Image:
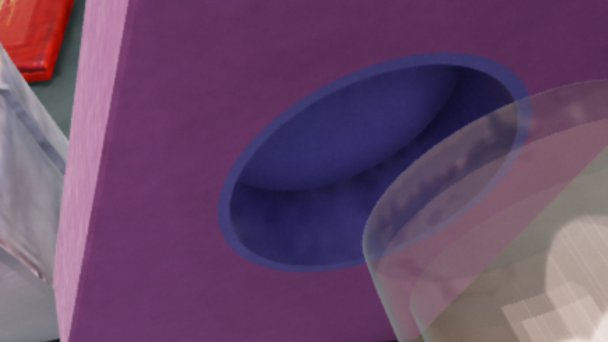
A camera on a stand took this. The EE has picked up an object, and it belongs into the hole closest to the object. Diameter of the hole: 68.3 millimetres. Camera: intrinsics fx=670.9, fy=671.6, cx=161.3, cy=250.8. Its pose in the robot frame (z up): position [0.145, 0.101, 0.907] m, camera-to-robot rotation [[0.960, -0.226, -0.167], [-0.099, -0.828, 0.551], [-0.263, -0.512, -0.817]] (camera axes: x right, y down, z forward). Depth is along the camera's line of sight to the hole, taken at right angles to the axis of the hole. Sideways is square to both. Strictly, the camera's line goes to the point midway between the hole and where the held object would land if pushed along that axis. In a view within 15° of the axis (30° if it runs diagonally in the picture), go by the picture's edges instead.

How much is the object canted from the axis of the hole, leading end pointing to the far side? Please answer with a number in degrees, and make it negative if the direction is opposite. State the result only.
0.0
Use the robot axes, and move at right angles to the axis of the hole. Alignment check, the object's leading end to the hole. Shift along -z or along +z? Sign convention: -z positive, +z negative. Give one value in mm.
1
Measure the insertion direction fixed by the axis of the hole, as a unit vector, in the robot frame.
[-0.09, 1.00, 0.00]
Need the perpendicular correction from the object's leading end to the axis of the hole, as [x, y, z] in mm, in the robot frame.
[-25.0, -2.4, -1.2]
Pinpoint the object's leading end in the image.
(510, 197)
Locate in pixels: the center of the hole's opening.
(370, 182)
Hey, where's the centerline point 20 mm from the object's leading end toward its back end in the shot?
(557, 273)
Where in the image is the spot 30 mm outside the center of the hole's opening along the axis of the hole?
(422, 288)
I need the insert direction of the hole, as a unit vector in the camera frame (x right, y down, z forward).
[-0.19, -0.80, 0.56]
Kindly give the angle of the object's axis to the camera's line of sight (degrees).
62.0°
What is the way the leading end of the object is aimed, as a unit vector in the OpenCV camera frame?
[-0.18, -0.81, 0.56]
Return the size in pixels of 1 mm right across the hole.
4.4
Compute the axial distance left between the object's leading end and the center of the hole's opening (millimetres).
16 mm
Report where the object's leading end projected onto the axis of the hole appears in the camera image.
(396, 235)
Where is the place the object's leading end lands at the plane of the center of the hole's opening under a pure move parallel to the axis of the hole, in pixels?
(477, 144)
